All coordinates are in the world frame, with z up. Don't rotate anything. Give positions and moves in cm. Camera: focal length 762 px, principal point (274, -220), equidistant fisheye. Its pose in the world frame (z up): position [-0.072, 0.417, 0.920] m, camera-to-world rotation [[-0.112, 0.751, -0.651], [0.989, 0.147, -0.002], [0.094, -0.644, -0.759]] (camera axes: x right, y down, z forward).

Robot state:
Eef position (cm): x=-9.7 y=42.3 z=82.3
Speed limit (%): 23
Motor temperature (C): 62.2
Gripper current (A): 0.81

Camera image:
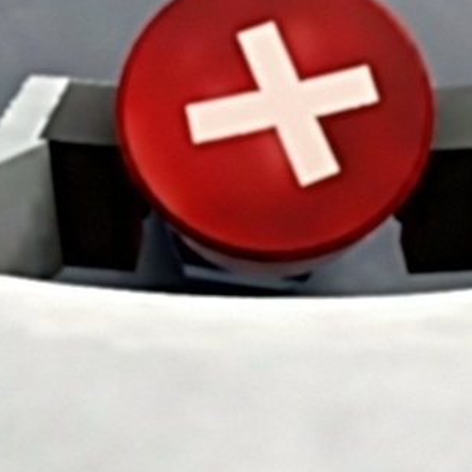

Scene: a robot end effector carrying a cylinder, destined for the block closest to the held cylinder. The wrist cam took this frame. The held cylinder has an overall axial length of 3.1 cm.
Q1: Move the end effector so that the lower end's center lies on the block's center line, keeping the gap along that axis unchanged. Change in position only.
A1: x=0.0 y=-0.1 z=0.0

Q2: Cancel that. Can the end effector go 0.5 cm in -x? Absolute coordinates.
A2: x=-10.2 y=42.3 z=82.3
